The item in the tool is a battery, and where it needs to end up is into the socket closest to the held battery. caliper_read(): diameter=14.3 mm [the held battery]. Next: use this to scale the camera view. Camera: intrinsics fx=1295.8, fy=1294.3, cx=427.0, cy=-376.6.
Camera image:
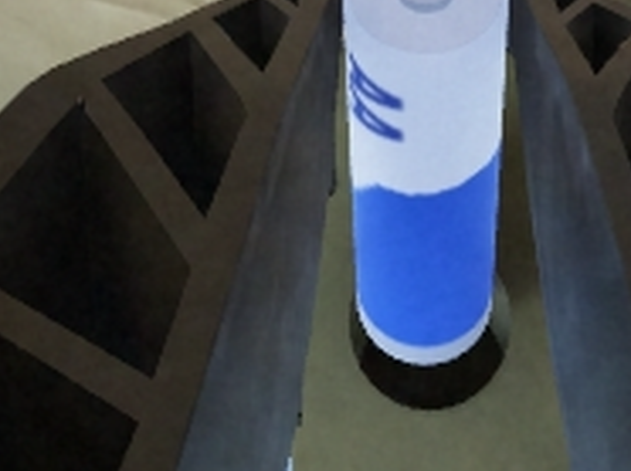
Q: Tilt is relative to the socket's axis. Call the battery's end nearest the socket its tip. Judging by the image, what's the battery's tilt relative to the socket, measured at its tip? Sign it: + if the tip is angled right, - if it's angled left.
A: -2°

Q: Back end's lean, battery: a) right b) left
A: a

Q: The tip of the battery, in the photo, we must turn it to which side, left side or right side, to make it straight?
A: right

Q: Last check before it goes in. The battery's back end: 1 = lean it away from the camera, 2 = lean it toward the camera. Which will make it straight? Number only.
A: 2

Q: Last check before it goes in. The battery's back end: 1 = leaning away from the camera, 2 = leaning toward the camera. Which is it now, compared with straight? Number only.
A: 1

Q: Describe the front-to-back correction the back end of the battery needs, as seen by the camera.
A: Leaning toward the camera
